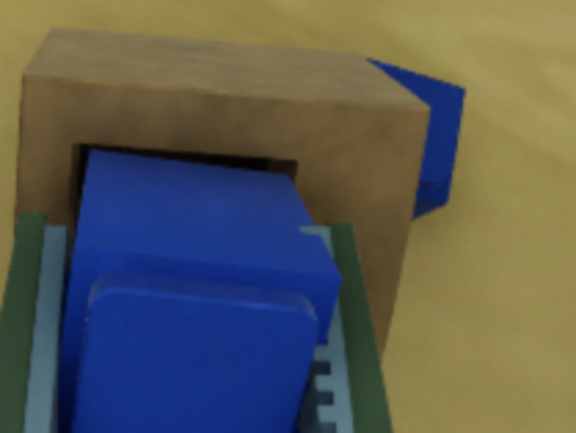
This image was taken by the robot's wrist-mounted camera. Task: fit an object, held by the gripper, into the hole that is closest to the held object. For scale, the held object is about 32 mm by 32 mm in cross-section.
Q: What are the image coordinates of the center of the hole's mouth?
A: (175, 256)
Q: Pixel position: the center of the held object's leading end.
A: (175, 254)
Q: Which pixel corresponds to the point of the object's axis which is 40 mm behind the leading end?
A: (189, 384)
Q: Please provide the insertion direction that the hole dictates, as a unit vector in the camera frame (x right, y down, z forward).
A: [0.02, -0.20, 0.98]
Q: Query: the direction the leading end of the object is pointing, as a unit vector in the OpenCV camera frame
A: [0.01, -0.20, 0.98]
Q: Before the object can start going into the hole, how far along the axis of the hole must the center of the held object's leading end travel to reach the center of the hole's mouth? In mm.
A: 1 mm
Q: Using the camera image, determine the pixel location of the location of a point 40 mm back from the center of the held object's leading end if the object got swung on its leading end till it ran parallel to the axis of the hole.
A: (187, 384)
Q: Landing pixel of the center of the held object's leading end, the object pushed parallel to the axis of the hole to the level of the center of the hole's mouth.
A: (174, 252)
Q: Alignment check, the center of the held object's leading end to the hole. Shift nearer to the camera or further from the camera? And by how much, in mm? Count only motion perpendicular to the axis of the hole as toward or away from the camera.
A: Further, 1 mm
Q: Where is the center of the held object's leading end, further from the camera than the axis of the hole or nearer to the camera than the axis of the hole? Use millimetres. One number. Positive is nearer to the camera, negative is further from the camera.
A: 1
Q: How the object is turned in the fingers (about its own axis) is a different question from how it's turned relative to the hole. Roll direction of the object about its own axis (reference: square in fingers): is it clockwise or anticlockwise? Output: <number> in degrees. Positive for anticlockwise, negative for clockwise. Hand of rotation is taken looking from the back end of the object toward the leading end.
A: -5
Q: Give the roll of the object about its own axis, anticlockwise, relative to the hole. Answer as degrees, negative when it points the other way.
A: -3
